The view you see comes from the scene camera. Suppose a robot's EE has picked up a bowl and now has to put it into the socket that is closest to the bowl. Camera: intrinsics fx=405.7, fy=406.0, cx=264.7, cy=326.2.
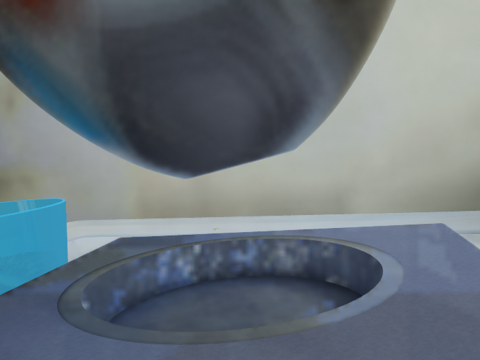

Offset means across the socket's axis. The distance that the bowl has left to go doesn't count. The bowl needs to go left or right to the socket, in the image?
Left
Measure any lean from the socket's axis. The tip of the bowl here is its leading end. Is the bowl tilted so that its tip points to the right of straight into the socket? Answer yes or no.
yes
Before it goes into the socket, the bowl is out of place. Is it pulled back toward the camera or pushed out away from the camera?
Pushed out
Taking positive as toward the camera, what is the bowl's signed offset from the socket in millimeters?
-26.9 mm
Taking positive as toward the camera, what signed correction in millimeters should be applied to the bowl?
+26.9 mm
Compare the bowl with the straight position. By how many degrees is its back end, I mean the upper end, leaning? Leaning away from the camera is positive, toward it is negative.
+2.7°
